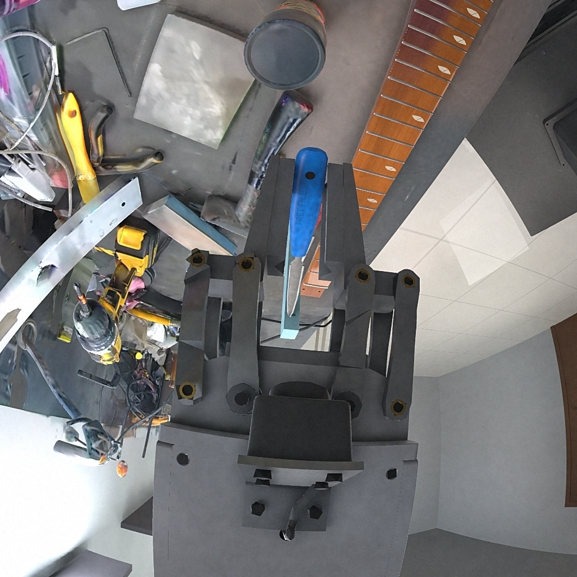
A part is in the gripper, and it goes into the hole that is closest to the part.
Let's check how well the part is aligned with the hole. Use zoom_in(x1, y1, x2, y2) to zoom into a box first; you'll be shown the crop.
zoom_in(230, 260, 330, 360)
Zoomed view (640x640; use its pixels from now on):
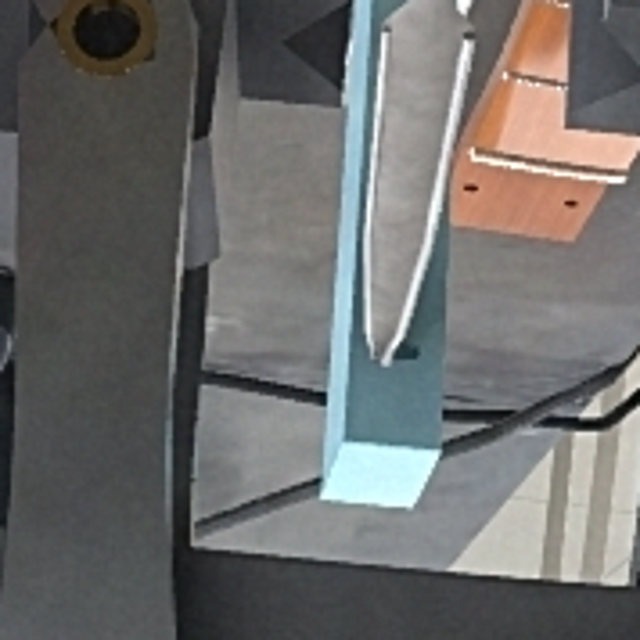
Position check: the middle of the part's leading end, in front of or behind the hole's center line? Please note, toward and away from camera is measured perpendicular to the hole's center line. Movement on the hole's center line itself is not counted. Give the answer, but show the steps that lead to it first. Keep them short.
Leading end at [381, 361], hole at [394, 351]
Gap along the axis ≈ 0.8 mm
Pushed straight in, it lands at [380, 363]
Its miss has a component of 16.1 px toward the viewer
Scale that way ≈ 5.61 px/mm
Offset = 16.1 / 5.61 = 2.9 mm
So: In front
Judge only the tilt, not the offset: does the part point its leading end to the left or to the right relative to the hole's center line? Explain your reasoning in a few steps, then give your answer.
Leading end at [381, 361]
50 mm back along its center line: [402, 218]
If it were straight, that would be at [434, 223]
The difference has a component of 32.2 px to the left
At about 7.25 px/mm, that's 32.2 / 7.25 = 4.4 mm
Its tail end leans asin(4.4 / 50) = 5° that way, so its leading end points to the right
So: Right
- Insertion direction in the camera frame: [-0.14, 0.46, 0.87]
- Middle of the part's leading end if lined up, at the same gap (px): [395, 349]
